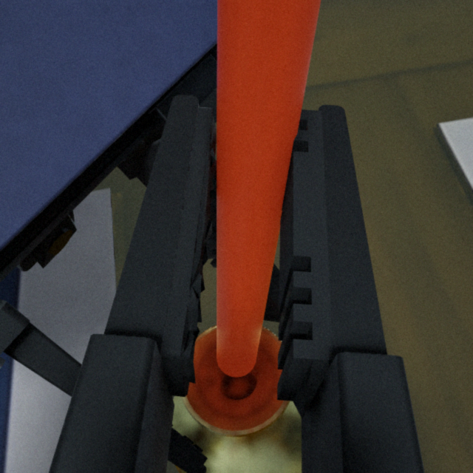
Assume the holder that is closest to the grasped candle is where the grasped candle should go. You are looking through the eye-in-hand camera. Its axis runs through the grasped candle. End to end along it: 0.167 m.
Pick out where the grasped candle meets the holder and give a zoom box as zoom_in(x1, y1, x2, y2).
zoom_in(110, 233, 350, 473)
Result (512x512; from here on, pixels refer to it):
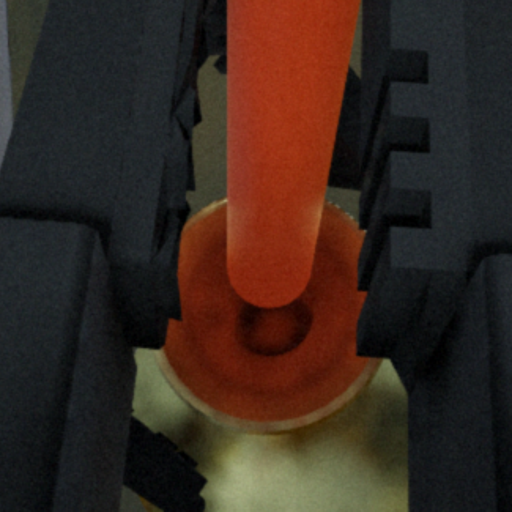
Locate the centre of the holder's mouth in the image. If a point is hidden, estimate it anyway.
[268, 301]
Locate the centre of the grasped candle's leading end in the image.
[268, 268]
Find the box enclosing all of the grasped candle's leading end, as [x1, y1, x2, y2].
[227, 229, 310, 310]
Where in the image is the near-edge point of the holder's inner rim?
[292, 414]
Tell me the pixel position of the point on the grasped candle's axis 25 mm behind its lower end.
[275, 196]
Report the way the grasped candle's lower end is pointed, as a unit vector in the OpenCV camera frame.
[-0.03, 0.55, 0.83]
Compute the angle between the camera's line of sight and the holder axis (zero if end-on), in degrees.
17
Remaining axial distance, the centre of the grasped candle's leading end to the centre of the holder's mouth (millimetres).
4.8 mm
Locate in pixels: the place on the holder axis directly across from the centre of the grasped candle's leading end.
[266, 291]
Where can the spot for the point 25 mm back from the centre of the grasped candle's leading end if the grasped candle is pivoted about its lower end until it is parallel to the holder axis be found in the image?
[254, 201]
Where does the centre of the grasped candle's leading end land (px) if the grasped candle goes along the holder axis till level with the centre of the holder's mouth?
[271, 279]
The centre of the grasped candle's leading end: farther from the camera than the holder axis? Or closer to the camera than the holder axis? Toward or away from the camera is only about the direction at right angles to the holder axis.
farther
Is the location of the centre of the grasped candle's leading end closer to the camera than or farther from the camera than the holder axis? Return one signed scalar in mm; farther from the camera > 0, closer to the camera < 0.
3.0
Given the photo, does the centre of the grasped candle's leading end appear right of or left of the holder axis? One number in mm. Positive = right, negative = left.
1.0
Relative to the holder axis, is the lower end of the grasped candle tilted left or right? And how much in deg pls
6° left
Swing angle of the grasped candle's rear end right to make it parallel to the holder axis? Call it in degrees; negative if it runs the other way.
-6
